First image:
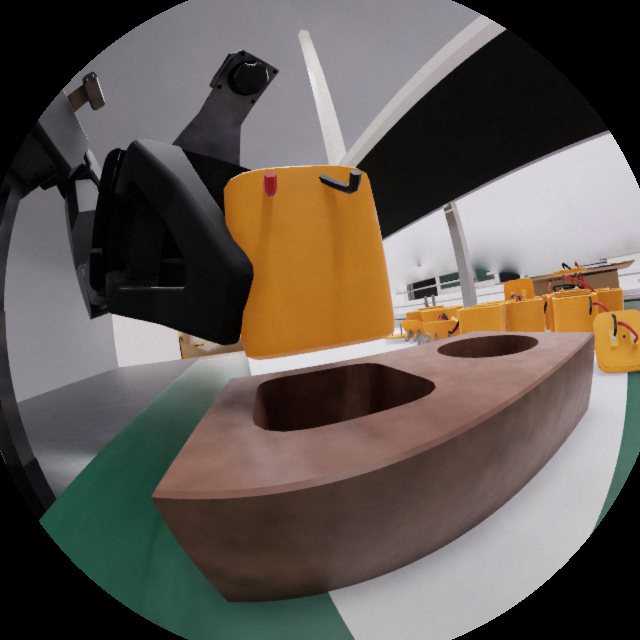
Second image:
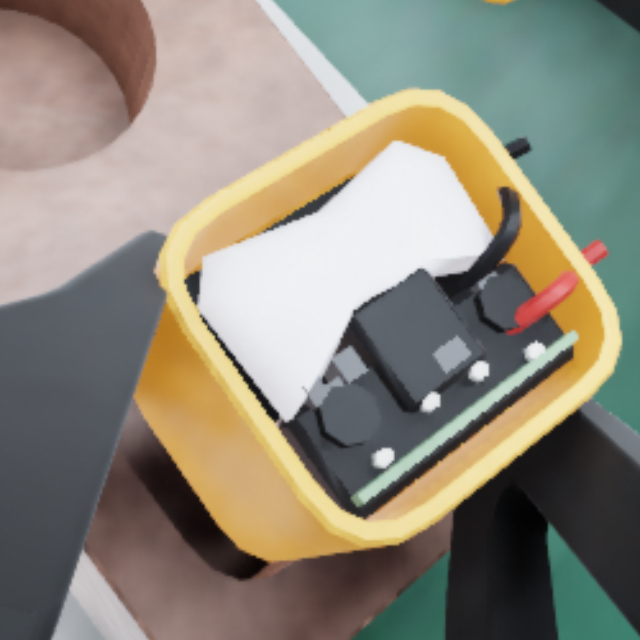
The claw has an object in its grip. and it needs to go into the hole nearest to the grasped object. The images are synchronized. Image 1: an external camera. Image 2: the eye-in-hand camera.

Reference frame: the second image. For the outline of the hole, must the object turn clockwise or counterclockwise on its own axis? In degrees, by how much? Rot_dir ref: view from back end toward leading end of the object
2 deg counterclockwise
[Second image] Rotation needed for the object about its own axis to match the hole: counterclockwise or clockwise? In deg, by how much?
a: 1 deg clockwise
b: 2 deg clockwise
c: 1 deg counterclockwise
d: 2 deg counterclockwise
d
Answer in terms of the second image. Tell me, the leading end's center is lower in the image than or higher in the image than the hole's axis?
Lower
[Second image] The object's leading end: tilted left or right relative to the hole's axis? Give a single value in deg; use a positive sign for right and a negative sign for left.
1
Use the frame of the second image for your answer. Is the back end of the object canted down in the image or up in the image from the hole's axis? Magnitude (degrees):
2 deg down
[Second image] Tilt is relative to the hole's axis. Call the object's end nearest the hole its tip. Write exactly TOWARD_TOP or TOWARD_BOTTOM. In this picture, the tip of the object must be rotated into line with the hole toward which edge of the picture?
TOWARD_BOTTOM
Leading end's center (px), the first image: (315, 345)
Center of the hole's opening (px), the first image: (333, 386)
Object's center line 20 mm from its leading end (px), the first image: (302, 259)
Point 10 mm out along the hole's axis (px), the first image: (327, 342)
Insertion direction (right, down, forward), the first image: [0.14, 0.99, 0.01]
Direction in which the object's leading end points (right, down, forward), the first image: [0.16, 0.99, -0.03]
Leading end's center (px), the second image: (296, 389)
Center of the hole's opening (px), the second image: (271, 385)
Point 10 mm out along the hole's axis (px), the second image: (295, 362)
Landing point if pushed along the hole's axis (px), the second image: (272, 409)
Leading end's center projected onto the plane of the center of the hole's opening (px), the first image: (321, 386)
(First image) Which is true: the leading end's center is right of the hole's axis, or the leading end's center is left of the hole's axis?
Left
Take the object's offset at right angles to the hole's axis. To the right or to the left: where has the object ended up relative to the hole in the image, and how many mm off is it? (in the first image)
To the left, 3 mm
